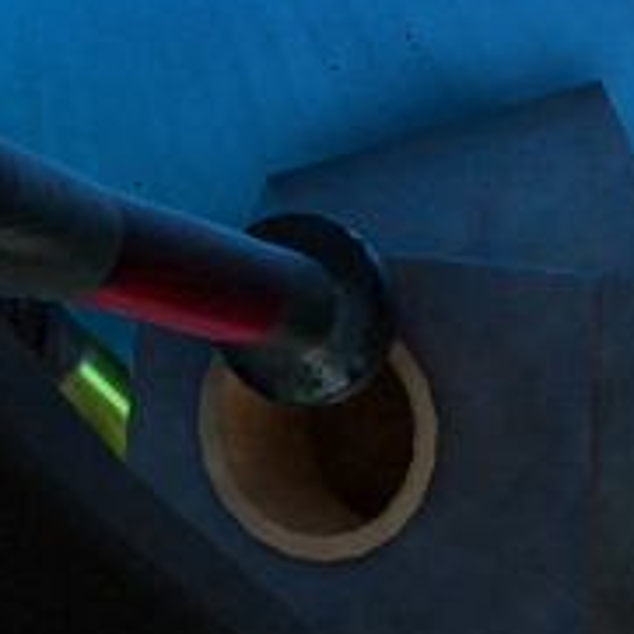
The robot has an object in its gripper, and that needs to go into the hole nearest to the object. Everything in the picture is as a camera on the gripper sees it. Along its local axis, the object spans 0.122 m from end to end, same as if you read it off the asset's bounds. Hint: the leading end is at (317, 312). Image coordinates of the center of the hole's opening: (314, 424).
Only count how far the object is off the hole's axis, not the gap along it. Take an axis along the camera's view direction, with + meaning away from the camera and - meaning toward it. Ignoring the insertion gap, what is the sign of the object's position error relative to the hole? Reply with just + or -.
-
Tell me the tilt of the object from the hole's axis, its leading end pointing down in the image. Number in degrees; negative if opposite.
3.7
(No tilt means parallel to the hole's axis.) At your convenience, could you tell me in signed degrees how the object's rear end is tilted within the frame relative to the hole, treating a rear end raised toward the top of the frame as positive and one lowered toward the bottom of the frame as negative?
+3.7°
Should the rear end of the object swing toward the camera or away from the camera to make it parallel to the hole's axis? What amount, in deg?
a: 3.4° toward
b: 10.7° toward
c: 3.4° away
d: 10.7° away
a
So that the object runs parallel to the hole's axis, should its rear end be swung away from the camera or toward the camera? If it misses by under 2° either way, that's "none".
Toward
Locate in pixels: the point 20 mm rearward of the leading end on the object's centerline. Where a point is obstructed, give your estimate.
(207, 281)
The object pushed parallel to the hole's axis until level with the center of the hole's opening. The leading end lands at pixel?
(330, 314)
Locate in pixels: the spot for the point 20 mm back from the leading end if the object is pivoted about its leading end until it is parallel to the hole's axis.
(222, 300)
